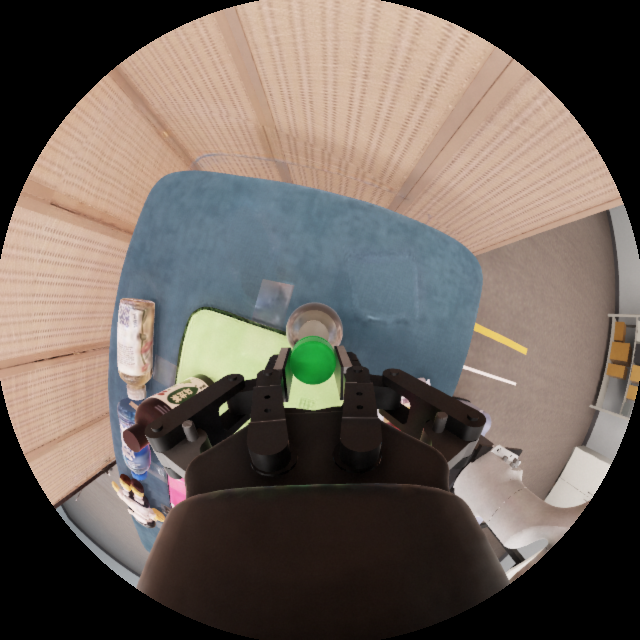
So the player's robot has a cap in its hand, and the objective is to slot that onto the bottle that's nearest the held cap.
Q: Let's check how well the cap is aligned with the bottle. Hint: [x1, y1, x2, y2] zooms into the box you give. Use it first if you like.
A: [260, 310, 370, 420]
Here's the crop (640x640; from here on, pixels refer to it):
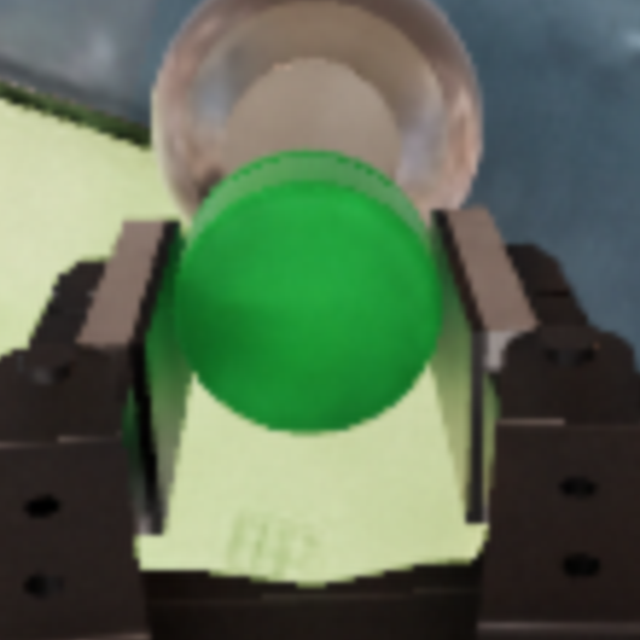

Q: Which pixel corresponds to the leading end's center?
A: (307, 269)

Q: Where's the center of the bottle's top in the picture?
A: (311, 151)

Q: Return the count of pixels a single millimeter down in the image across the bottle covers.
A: 6.9

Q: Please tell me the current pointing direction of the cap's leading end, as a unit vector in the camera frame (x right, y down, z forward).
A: [-0.03, -0.13, 0.99]

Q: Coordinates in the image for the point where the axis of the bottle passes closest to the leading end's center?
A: (306, 176)

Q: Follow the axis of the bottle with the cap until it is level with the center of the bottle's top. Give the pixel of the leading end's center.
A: (312, 229)

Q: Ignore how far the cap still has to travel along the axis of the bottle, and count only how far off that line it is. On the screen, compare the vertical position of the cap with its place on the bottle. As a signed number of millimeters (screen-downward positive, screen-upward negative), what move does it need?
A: -11.5 mm

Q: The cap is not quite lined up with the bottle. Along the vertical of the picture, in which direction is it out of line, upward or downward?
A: Downward

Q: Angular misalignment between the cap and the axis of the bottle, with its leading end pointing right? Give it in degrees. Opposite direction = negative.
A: -1.4

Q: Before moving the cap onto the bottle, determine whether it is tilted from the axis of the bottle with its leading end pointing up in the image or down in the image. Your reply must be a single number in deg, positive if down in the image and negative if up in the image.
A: -6.2

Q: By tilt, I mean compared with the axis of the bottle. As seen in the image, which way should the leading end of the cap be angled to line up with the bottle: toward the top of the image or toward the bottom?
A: bottom
